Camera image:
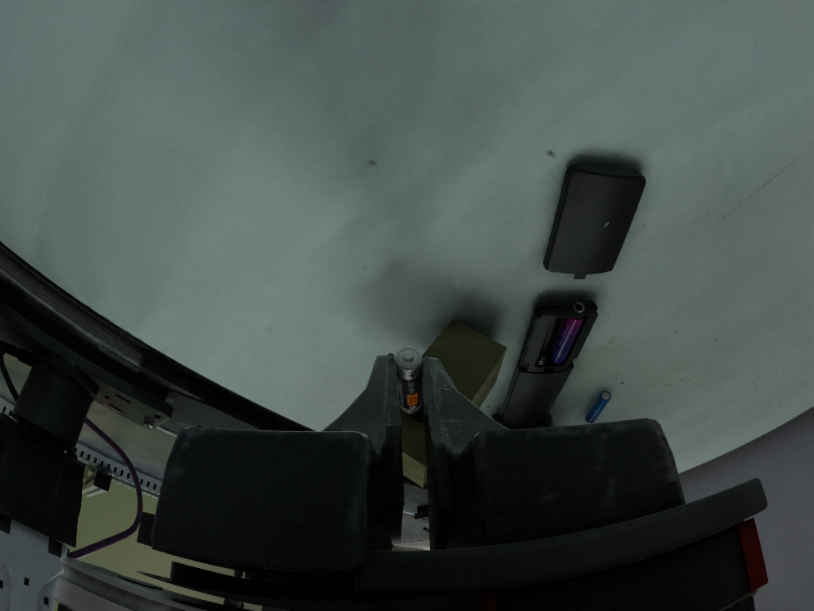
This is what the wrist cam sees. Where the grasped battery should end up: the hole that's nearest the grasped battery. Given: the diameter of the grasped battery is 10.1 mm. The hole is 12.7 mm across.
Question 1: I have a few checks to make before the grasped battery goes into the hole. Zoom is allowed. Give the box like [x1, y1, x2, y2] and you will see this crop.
[360, 350, 460, 450]
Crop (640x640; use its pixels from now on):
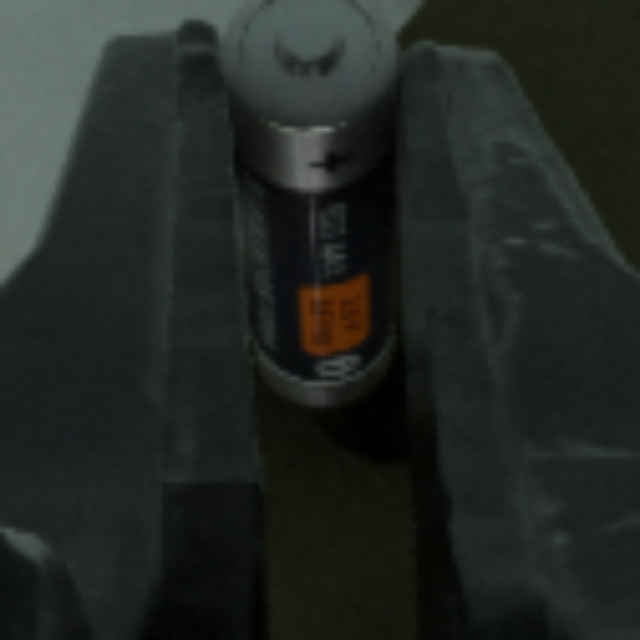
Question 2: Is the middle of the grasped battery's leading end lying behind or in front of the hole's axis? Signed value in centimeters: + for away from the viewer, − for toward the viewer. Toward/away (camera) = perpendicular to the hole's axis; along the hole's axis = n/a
-0.03
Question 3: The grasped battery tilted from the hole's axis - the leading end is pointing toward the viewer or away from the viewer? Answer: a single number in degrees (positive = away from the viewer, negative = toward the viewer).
4
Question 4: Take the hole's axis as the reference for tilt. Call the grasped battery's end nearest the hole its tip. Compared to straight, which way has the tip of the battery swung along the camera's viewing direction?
Away from the camera
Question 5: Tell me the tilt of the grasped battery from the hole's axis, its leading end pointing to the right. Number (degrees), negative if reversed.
1
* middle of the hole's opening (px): (392, 384)
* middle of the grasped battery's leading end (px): (323, 345)
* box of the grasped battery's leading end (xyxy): [252, 281, 394, 410]
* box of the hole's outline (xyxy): [306, 310, 477, 461]
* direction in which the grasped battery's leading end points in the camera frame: [0.03, 0.61, 0.79]
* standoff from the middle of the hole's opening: 0.69 cm
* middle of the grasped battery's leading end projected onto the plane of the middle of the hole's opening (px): (324, 387)
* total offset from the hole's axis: 0.50 cm
